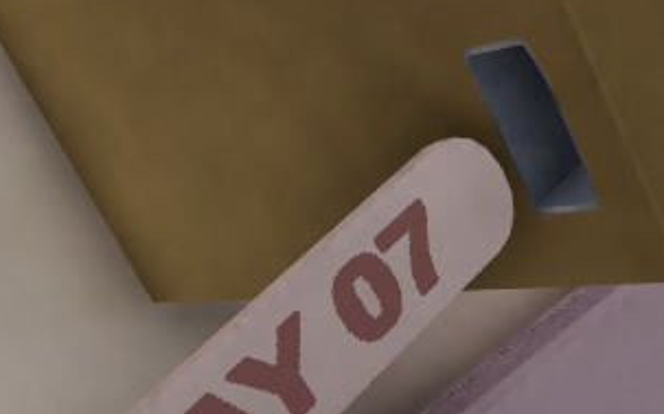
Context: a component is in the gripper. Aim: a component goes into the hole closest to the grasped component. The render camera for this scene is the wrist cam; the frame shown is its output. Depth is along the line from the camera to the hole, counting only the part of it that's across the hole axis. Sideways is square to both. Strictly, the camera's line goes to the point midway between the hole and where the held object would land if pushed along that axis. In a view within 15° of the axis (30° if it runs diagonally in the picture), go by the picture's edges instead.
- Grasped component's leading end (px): (493, 169)
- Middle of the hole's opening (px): (533, 129)
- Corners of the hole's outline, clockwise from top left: (465, 56), (528, 42), (600, 202), (536, 208)
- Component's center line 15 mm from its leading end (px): (381, 276)
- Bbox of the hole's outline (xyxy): [465, 42, 600, 208]
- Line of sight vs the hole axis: 46°
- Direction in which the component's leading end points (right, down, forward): [0.62, -0.55, 0.56]
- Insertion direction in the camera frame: [0.62, -0.55, 0.56]
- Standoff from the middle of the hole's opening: 0.3 cm
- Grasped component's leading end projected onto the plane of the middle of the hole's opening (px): (510, 153)
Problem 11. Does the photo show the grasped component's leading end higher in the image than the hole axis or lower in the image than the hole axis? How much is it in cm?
0.0 cm
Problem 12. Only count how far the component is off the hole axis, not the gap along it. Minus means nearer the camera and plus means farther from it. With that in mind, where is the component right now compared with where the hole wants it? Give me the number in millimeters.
+4 mm
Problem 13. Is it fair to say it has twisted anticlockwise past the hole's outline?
Yes
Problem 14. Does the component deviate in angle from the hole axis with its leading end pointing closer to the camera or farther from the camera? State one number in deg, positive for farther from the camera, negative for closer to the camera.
0
